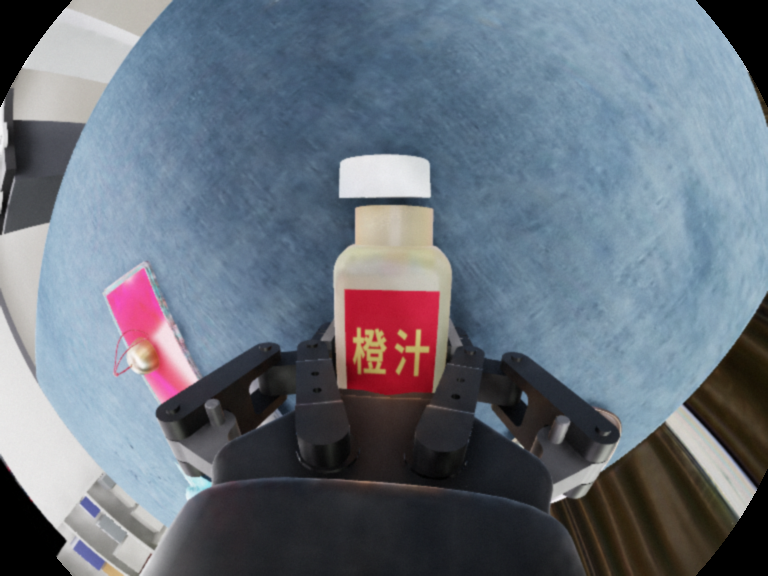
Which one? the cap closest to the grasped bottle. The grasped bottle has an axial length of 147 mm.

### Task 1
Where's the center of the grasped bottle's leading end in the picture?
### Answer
(394,208)
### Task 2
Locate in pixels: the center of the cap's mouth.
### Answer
(384,196)
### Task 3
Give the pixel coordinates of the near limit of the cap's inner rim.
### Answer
(384,196)
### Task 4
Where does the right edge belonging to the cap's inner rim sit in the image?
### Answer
(425,197)
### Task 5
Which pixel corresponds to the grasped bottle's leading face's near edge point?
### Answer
(395,205)
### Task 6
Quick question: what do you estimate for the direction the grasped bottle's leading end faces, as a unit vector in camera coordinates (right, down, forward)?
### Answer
[0.01, -0.98, -0.18]
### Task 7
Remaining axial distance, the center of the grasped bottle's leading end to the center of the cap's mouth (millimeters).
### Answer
5.4 mm
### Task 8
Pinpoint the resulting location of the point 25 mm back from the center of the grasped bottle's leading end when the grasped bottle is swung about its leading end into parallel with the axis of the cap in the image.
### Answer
(394,262)
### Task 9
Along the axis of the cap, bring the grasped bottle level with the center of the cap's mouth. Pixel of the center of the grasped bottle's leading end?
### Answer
(394,196)
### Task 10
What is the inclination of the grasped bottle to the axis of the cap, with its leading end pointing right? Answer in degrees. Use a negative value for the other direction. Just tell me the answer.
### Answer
+1
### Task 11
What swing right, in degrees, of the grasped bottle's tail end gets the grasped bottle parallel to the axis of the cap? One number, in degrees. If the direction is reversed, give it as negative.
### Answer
+1
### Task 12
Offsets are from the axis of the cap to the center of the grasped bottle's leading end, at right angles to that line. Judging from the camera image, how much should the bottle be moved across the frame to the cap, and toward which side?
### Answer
4.1 mm toward the left
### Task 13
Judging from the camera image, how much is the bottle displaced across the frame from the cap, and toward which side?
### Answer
4.1 mm toward the right
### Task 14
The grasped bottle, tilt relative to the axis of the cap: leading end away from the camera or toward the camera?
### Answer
away
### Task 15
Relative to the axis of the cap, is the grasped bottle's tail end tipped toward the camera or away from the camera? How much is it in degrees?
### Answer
toward, 7°
